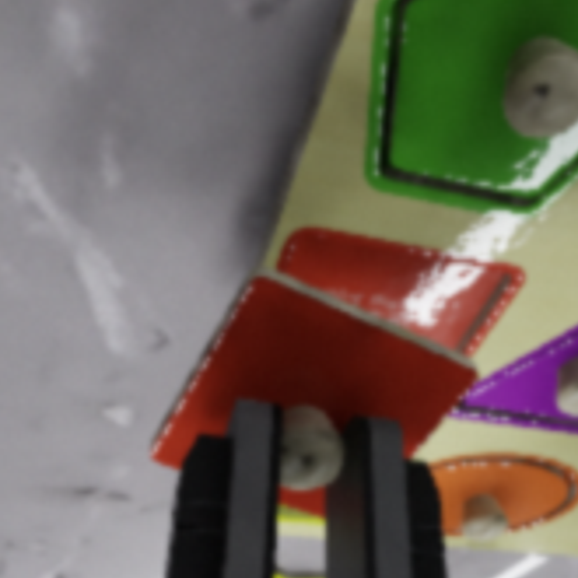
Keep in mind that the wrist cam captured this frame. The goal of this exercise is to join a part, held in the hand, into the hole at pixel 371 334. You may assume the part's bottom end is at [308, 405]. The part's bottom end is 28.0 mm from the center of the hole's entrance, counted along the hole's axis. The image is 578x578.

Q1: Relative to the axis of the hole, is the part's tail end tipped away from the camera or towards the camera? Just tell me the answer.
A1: towards

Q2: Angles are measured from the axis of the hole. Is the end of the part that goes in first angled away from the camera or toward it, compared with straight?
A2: away

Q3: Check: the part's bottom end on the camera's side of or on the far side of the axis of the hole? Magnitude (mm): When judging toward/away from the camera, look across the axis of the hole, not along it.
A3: 16.2 mm to the camera's side

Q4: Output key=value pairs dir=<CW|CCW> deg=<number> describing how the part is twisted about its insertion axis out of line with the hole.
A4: dir=CW deg=13

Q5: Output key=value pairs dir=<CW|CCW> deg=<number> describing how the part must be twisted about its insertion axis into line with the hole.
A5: dir=CCW deg=13

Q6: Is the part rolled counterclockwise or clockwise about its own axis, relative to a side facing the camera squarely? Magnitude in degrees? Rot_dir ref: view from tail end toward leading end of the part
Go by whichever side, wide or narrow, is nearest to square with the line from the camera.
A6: 34 deg clockwise
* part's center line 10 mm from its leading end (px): [312, 445]
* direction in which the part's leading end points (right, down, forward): [-0.06, -0.65, 0.76]
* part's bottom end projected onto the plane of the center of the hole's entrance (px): [296, 288]
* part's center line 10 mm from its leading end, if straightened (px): [314, 454]
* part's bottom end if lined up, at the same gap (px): [391, 446]
